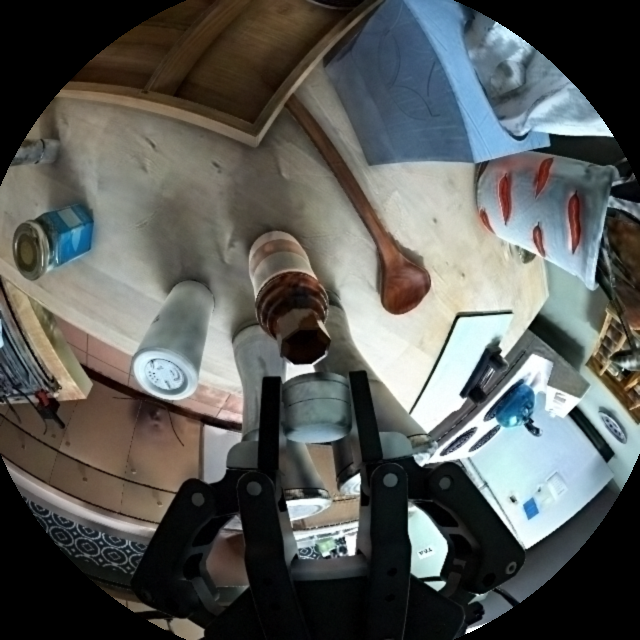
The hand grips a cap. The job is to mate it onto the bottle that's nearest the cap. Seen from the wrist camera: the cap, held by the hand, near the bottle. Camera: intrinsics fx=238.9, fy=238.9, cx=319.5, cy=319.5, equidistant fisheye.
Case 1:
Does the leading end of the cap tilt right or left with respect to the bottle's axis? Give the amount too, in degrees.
right, 13°
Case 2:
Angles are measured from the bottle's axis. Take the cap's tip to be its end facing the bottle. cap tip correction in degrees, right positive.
-13
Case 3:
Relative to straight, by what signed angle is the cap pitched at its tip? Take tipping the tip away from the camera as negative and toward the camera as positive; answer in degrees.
+11°
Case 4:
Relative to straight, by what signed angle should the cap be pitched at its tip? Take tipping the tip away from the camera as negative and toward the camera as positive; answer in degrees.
-11°
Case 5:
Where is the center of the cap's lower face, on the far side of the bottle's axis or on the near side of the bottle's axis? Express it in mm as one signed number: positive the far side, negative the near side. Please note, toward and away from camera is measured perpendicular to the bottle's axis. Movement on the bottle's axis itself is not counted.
+8.1
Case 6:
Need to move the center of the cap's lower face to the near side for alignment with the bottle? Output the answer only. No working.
yes
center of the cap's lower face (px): (315, 389)
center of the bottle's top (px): (305, 348)
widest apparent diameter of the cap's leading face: 70 px
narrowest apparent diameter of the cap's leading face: 32 px
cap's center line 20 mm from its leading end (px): (318, 434)
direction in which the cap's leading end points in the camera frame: [-0.06, -0.72, 0.69]
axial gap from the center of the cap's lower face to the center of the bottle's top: 18.0 mm
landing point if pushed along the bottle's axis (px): (306, 361)
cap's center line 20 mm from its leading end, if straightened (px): (328, 427)
